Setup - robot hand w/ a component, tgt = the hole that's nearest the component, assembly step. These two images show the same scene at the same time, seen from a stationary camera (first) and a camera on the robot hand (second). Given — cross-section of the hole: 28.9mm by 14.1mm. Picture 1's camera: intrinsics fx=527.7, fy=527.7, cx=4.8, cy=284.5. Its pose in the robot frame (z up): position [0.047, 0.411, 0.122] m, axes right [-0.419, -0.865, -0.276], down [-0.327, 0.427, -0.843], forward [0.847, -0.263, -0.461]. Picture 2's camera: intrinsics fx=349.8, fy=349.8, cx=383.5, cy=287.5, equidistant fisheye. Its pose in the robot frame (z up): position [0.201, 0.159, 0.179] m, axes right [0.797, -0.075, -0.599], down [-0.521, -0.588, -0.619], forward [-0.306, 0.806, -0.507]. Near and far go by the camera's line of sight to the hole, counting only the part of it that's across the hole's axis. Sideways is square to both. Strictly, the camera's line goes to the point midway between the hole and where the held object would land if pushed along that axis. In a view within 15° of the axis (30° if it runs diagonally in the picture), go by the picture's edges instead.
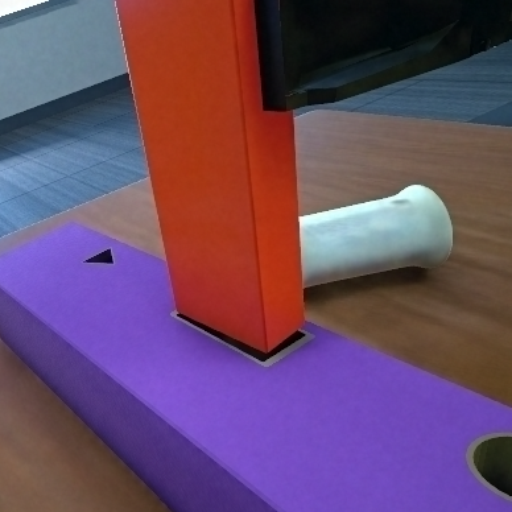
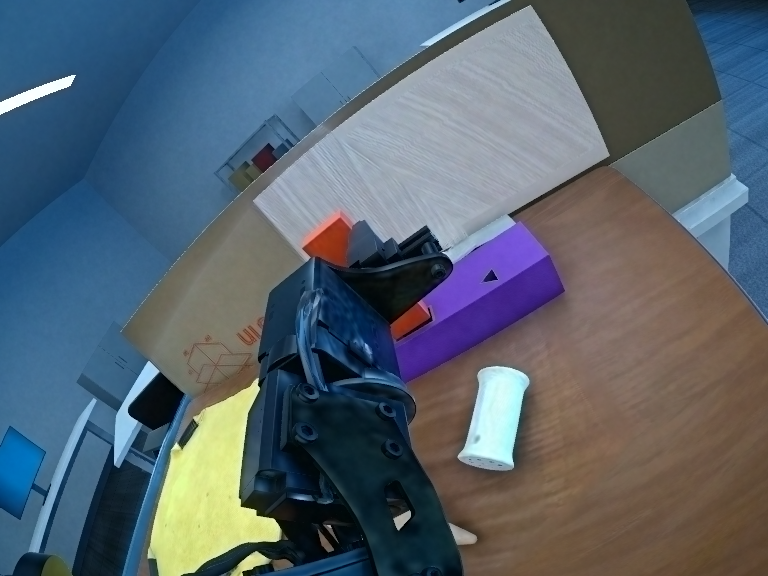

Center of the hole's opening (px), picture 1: (236, 324)
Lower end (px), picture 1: (236, 318)
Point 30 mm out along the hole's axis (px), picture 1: (226, 217)
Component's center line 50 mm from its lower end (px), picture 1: (210, 127)
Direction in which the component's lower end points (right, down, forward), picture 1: [0.31, 0.82, 0.48]
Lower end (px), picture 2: (411, 323)
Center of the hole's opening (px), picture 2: (412, 324)
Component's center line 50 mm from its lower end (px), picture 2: (363, 272)
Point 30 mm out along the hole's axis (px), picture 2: (385, 297)
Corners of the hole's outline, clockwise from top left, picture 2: (394, 327), (429, 306), (433, 320), (396, 342)
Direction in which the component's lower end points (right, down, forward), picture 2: [0.61, 0.64, 0.47]
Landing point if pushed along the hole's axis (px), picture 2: (412, 324)
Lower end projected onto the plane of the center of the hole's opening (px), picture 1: (236, 323)

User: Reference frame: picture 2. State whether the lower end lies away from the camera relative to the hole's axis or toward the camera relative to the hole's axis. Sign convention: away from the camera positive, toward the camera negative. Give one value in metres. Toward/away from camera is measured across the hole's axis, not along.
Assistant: 0.000

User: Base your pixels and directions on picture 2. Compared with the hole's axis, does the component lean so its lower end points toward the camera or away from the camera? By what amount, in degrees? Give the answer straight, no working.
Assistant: Toward, 3°

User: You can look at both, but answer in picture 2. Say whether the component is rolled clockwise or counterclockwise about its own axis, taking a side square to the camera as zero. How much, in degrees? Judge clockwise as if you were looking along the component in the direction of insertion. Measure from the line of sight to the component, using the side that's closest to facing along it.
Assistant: Clockwise, 18°

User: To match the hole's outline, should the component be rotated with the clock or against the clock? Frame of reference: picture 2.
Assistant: with

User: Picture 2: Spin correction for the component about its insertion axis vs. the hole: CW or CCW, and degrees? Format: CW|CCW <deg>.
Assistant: CW 3

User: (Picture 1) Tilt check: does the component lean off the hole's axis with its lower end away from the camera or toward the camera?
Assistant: Away

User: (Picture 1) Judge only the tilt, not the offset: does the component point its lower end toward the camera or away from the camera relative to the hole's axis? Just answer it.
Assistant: Away
